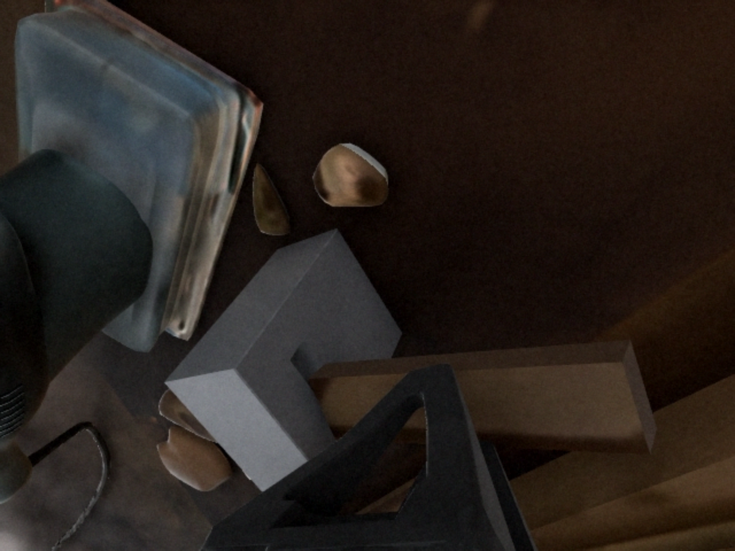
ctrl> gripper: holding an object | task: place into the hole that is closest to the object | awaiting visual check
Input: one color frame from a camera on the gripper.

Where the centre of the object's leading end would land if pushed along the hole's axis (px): [318, 402]
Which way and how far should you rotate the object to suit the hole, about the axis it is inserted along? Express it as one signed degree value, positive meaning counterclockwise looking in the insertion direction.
+14°
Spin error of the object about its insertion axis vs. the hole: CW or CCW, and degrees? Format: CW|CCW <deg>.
CW 14
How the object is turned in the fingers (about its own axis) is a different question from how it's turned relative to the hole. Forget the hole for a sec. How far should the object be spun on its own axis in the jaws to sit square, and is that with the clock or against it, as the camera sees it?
12 degrees against the clock
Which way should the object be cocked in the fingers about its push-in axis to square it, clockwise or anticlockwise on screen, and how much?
anticlockwise, 12°
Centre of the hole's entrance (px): [315, 374]
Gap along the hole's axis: 6.1 mm
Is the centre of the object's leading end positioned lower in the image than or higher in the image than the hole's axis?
Lower
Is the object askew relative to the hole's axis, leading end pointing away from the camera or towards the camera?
Away
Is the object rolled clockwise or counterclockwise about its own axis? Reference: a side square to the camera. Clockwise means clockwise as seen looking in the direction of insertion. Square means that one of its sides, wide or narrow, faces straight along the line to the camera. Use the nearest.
Counterclockwise
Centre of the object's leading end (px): [330, 401]
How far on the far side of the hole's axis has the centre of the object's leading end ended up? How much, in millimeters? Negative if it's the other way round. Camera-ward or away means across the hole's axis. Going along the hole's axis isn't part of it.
-0.3
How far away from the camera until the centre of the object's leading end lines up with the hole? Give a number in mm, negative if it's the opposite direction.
+0.3
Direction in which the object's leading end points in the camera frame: [-0.76, 0.16, 0.63]
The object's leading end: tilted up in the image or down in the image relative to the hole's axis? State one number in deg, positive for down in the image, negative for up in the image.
-4
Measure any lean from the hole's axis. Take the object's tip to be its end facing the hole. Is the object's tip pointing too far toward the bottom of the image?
No
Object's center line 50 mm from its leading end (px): [438, 399]
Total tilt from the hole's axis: 7°
